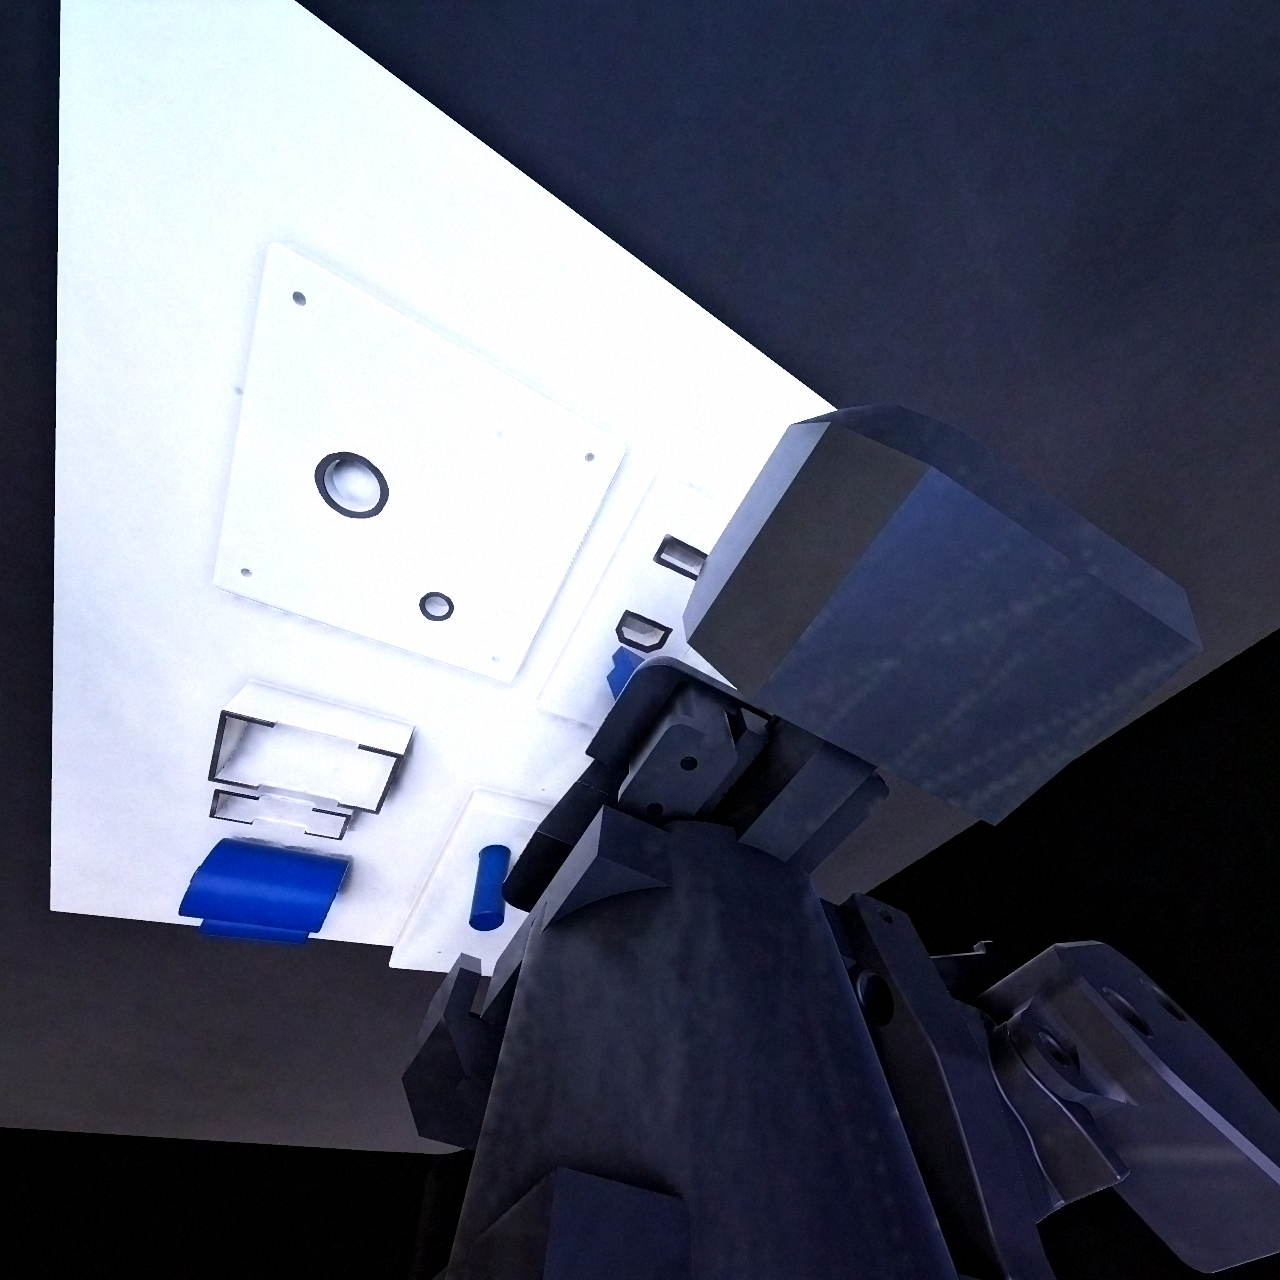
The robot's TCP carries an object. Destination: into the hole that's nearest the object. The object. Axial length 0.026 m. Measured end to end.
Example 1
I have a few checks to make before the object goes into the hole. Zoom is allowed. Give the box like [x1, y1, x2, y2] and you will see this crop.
[540, 590, 680, 730]
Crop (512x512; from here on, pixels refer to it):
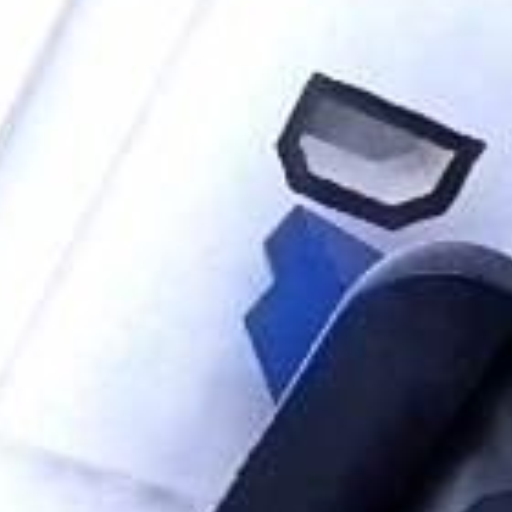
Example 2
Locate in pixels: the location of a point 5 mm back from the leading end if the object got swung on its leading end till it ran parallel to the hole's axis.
[336, 286]
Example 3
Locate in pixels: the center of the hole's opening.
[372, 160]
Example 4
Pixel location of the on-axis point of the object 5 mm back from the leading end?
[342, 288]
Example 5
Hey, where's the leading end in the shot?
[330, 262]
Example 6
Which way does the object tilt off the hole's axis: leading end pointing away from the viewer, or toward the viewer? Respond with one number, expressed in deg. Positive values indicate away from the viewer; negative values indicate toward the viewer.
-5
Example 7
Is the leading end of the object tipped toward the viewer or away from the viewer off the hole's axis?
toward
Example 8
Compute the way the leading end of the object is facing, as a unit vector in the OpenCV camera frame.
[-0.27, -0.54, 0.80]
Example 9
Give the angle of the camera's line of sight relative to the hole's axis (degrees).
31
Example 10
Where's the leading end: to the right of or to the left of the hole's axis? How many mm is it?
8.0 mm left
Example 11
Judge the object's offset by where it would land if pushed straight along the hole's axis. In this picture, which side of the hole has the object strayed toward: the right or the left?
It has strayed toward the left.
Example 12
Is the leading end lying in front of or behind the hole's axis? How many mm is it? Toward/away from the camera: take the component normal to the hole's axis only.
0.4 mm behind
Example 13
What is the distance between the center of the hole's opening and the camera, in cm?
20.0 cm
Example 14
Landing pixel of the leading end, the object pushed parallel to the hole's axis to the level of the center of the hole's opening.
[309, 181]
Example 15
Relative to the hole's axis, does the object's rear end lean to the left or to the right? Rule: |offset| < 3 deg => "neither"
right
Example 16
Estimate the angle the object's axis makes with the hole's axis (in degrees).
8
